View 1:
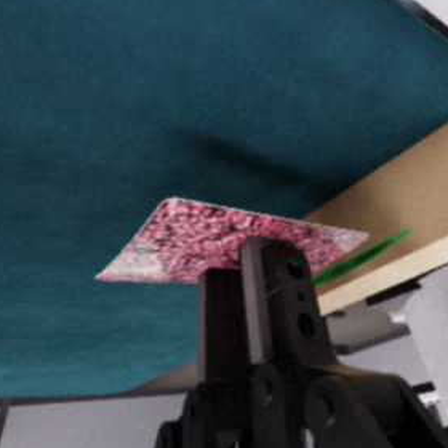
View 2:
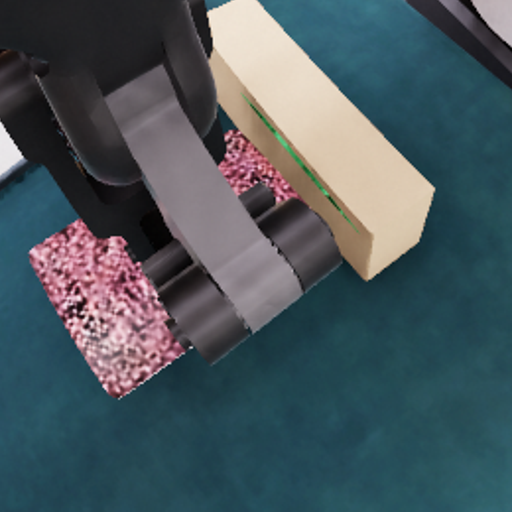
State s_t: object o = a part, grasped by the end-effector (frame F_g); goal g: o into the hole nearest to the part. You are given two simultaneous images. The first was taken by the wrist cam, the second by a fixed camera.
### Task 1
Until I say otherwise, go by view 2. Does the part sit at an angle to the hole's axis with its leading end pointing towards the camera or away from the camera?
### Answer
Away

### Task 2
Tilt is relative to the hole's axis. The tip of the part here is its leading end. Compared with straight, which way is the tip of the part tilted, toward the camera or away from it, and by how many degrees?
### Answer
Away from the camera, 6°

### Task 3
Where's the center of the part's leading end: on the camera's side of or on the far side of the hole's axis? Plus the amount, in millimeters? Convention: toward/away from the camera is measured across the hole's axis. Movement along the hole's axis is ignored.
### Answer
0 mm

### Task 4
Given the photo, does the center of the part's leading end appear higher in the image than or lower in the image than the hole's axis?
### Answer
Lower
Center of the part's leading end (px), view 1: [323, 264]
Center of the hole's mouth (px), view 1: [343, 268]
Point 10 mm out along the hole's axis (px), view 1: [328, 265]
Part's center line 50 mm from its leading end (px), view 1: [230, 256]
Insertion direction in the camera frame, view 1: [0.75, 0.33, 0.57]
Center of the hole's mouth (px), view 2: [293, 155]
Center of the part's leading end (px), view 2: [283, 179]
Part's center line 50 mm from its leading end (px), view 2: [160, 259]
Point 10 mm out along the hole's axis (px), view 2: [270, 170]
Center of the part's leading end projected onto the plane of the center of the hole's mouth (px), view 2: [301, 167]
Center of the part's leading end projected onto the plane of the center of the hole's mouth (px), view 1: [334, 267]

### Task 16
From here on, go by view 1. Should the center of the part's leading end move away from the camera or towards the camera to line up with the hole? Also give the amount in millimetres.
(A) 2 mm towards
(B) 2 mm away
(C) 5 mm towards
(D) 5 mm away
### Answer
C
